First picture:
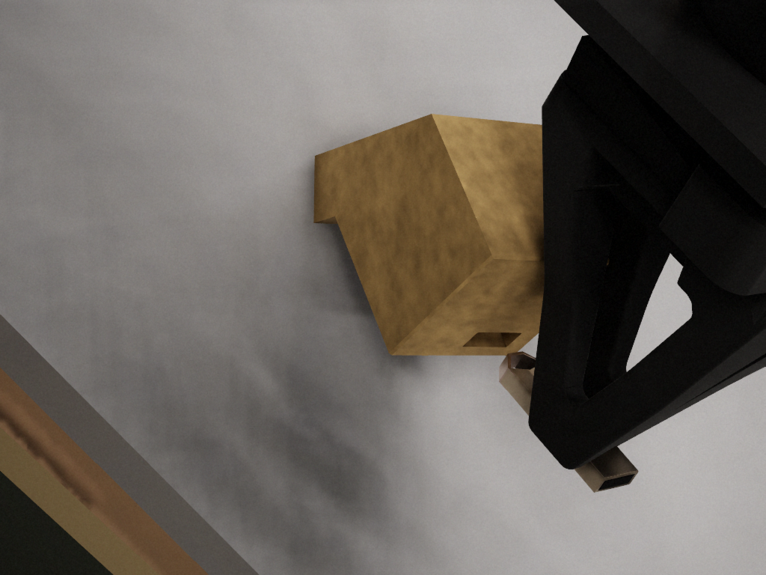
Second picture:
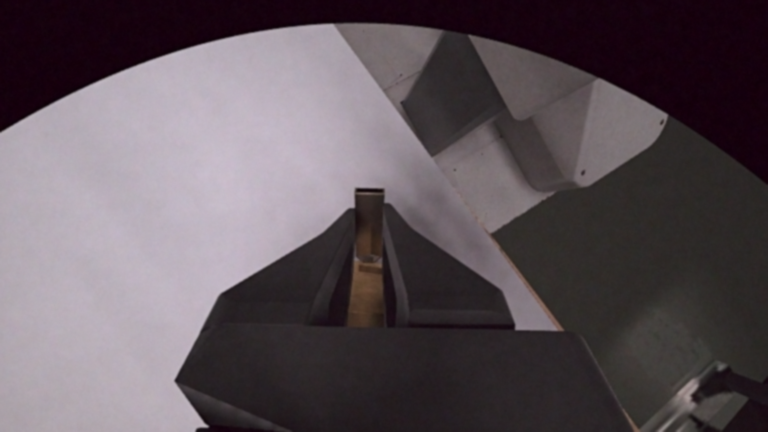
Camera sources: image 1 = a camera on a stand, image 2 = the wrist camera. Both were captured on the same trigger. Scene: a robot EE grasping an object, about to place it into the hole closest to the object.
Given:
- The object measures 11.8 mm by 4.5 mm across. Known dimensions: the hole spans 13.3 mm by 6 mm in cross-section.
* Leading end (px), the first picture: (510, 359)
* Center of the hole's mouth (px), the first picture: (492, 339)
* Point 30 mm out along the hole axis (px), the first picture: (542, 459)
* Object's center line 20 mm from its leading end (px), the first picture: (566, 423)
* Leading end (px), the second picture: (368, 259)
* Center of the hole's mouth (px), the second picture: (372, 269)
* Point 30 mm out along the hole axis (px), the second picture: (383, 210)
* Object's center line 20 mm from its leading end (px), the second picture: (369, 225)
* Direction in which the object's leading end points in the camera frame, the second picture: [-0.04, 0.81, 0.59]
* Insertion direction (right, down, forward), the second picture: [-0.17, 0.92, 0.36]
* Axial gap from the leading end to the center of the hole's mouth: 5.2 mm
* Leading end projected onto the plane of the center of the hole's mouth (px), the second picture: (367, 269)
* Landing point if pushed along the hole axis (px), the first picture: (502, 339)
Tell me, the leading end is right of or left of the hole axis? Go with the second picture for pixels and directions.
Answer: Left
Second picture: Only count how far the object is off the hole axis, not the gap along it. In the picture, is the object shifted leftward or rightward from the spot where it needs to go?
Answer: It's shifted leftward.
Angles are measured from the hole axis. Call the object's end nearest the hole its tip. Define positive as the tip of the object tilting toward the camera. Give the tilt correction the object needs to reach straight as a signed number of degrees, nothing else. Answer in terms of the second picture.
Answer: 15
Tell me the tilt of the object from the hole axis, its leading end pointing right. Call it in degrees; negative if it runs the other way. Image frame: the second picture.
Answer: 7
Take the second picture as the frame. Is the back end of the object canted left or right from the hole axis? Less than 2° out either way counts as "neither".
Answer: Left
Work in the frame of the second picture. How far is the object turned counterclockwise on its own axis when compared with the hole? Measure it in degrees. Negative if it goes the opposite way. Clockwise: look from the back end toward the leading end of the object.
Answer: 0
